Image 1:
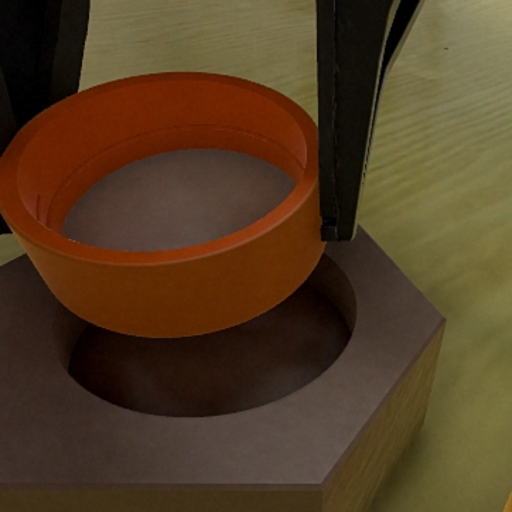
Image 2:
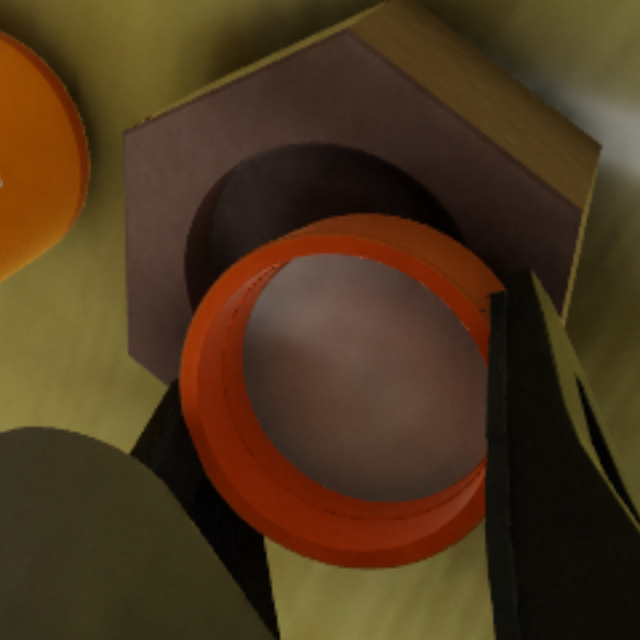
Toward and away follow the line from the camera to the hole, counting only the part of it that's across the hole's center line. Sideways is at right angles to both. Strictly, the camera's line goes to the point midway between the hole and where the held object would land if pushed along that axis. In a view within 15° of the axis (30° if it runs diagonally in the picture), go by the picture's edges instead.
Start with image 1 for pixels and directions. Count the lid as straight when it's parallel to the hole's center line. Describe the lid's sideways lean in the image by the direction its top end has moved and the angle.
Left, 6.6°
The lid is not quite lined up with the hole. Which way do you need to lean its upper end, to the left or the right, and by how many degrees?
To the right, 6.6°
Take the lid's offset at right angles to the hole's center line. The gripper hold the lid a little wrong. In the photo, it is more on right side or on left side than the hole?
Left side
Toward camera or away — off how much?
13 mm away from the camera.
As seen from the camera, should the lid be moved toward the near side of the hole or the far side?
near
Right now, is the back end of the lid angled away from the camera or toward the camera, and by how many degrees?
Toward the camera, 8.7 degrees
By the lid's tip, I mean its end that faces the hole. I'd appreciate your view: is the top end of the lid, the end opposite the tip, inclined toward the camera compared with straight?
Yes
